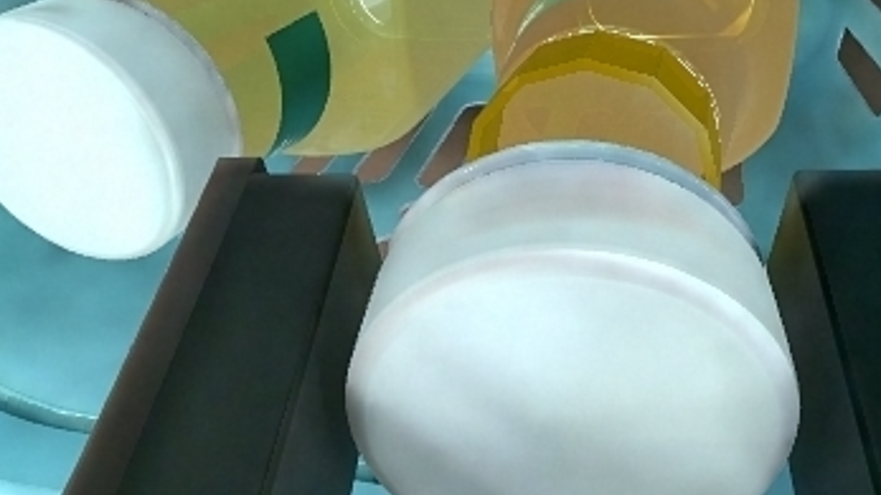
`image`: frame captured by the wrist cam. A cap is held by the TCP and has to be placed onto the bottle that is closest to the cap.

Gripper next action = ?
Tilt the cap's rear end 10° left, pivoting on its leading end. Shift the cap 2.7 mm left and 0.9 mm to the near side. Then slide it straight on.
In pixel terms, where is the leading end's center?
[569, 311]
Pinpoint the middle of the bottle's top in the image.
[586, 186]
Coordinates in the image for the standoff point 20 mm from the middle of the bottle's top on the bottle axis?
[556, 269]
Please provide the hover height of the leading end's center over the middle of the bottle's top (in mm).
25.1 mm
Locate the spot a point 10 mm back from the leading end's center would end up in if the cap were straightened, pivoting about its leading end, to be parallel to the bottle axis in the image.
[549, 373]
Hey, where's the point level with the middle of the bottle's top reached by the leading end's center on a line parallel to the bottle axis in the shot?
[604, 199]
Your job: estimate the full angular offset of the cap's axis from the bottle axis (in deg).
10°
